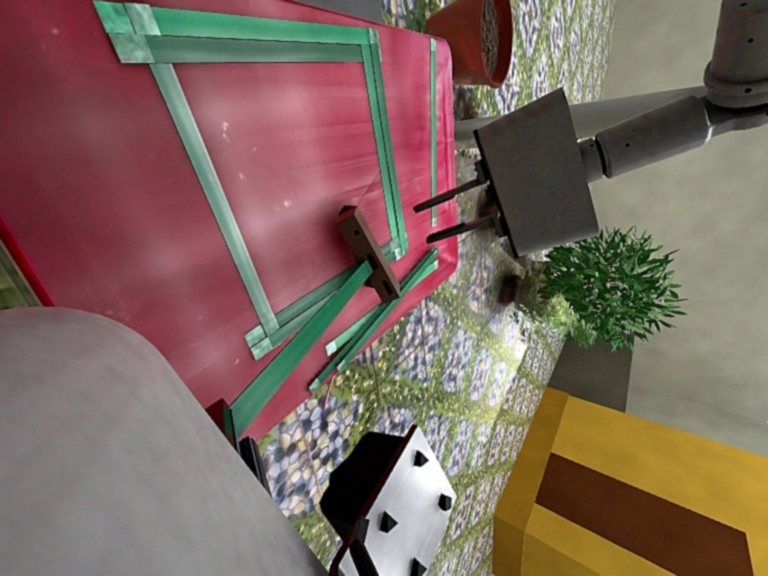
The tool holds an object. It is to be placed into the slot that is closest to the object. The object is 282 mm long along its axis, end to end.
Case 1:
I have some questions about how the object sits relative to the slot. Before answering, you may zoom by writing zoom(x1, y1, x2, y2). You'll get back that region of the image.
zoom(340, 230, 440, 330)
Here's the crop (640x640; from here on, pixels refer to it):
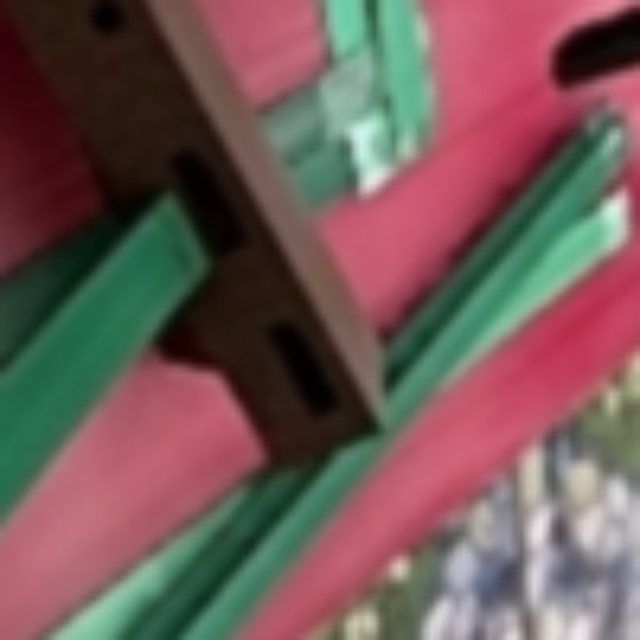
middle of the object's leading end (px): (188, 229)
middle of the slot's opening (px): (209, 199)
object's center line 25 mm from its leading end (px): (143, 281)
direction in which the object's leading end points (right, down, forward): [0.26, -0.40, 0.88]
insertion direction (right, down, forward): [0.02, -0.47, 0.88]
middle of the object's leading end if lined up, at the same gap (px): (209, 204)
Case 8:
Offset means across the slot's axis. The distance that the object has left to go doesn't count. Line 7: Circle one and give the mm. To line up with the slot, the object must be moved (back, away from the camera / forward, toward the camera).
Forward, toward the camera, 5.2 mm
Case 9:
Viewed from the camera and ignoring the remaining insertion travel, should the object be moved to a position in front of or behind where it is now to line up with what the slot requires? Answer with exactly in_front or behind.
in_front
